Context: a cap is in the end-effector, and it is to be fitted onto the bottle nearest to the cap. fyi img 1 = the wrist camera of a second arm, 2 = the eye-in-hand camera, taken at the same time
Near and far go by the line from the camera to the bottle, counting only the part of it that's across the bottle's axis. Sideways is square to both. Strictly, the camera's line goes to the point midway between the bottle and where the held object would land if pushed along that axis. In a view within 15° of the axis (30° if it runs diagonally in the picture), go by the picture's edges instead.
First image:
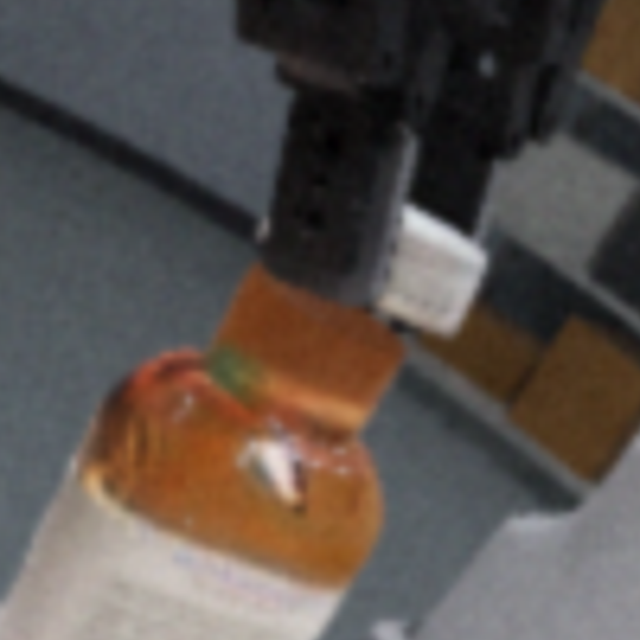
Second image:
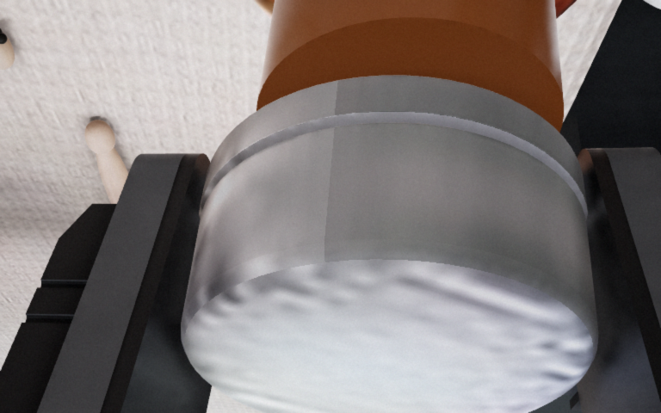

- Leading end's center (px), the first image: [357, 283]
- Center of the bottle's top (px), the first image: [329, 307]
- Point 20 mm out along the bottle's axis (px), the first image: [371, 231]
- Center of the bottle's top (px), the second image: [406, 128]
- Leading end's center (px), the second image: [390, 206]
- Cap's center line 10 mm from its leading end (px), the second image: [390, 285]
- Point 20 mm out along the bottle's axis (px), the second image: [406, 290]
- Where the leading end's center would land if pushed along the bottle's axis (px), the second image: [391, 144]
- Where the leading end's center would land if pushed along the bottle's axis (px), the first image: [339, 316]
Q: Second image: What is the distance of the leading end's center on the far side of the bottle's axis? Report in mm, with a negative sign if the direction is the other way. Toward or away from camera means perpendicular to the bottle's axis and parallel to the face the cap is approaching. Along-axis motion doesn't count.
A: 3.1
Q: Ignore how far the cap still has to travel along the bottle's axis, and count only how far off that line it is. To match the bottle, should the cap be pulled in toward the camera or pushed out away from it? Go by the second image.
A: Pulled in
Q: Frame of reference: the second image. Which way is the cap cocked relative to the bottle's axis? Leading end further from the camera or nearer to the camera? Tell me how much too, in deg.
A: 4° further
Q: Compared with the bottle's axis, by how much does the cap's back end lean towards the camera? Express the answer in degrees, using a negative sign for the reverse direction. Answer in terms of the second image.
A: 4
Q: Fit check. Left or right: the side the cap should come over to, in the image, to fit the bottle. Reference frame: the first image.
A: Left
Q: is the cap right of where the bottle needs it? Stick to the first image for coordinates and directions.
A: yes
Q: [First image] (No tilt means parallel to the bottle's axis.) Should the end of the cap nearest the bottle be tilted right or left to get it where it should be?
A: left
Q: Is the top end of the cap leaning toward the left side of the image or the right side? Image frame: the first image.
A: Left side
